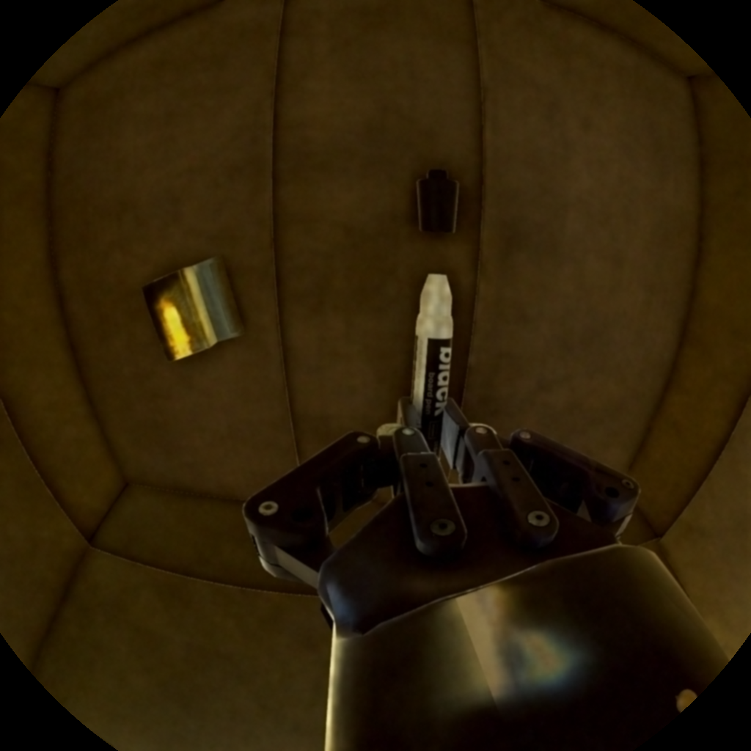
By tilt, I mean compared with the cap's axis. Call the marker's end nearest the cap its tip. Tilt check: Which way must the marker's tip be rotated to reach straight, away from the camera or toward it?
The tip must be rotated 10° toward the camera.
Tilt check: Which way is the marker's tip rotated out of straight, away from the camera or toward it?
The tip is rotated 10° away from the camera.
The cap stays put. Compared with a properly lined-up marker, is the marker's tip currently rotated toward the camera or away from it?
The tip is rotated 10° away from the camera.
